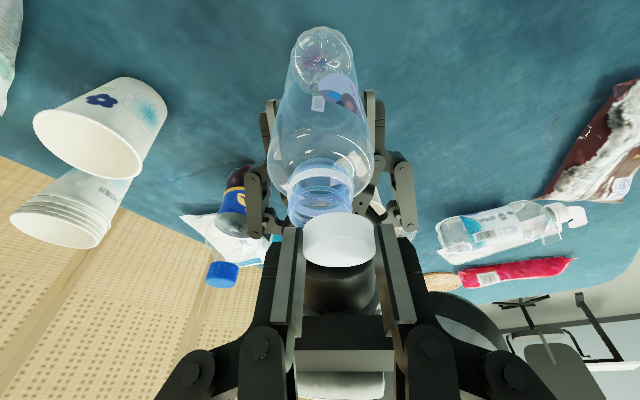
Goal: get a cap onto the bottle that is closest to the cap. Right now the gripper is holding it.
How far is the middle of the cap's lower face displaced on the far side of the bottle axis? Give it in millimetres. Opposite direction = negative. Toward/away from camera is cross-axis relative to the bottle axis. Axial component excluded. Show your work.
Leading end at (338, 230), bottle at (319, 217)
Gap along the axis ≈ 2.8 mm
Pushed straight on, it lands at (337, 225)
Its miss has a component of 7.6 px away from the camera
Scale that way ≈ 1.26 px/mm
Offset = 7.6 / 1.26 = 6.0 mm
=> +6.0
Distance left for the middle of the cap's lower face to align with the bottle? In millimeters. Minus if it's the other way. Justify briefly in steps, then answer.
Leading end at (338, 230), bottle at (319, 217)
Gap along the axis ≈ 2.8 mm
Pushed straight on, it lands at (337, 225)
Its miss has a component of 17.9 px right
Scale that way ≈ 2.21 px/mm
Offset = 17.9 / 2.21 = 8.1 mm
=> +8.1
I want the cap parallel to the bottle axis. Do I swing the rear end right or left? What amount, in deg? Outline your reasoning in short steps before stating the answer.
Leading end at (338, 230)
10 mm back along its center line: (338, 251)
If it were straight, that would be at (338, 250)
The difference has a component of 0.1 px left
At about 2.34 px/mm, that's 0.1 / 2.34 = 0.0 mm
Its rear end leans asin(0.0 / 10) = 0° that way
=> 0°
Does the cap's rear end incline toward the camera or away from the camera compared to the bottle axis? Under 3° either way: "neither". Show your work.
If it were straight, the cap would be seen about 58° from end-on
It's seen about 62° from end-on
Its rear end leans 62 - 58 = 4° away from the camera, so its leading end points toward the camera
=> Away
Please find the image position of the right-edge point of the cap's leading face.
(373, 230)
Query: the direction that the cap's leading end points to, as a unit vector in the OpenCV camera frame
[0.01, -0.82, 0.58]
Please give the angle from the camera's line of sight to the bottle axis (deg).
54
